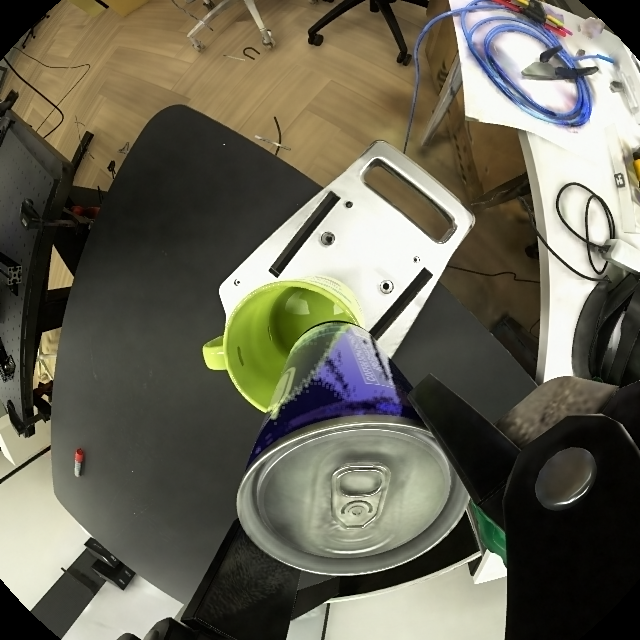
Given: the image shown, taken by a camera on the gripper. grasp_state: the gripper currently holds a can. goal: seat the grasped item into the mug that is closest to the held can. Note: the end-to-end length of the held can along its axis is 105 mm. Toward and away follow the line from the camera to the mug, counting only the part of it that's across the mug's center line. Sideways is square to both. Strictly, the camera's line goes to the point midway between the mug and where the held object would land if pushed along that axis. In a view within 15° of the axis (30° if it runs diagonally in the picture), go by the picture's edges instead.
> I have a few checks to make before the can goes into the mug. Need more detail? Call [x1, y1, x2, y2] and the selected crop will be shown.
[100, 150, 490, 540]
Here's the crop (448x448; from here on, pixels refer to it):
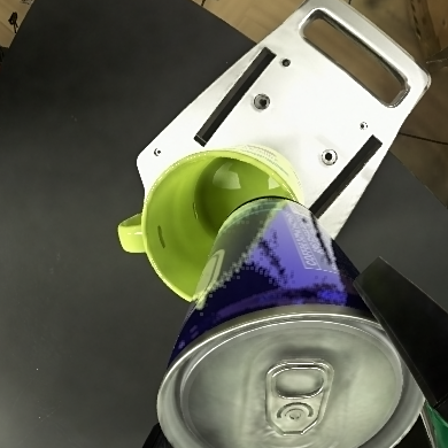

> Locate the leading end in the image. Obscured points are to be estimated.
(270, 249)

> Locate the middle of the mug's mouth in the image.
(218, 237)

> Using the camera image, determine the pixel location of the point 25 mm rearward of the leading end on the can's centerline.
(273, 269)

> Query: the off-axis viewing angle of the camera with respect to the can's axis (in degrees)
19 deg

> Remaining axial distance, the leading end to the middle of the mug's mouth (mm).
3.7 mm

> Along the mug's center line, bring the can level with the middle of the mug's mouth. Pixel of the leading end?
(271, 246)

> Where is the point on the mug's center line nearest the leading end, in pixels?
(216, 240)

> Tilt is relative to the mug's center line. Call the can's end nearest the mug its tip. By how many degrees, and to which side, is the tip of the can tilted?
6° to the left

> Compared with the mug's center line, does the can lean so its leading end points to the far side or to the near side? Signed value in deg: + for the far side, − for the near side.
5

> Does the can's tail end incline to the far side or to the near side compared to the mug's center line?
near side

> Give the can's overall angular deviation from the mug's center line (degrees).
8 deg
